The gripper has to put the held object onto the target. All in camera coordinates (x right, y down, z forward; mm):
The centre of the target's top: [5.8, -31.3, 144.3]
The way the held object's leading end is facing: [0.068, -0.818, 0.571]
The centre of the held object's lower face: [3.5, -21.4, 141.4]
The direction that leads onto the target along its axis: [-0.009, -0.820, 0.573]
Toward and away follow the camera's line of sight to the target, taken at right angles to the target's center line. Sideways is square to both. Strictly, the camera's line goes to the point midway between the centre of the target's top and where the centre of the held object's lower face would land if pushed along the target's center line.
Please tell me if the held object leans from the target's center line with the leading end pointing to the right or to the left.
Right
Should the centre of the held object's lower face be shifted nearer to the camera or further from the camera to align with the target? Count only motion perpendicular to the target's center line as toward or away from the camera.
Nearer
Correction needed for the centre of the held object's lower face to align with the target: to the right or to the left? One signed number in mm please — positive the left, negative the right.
-3
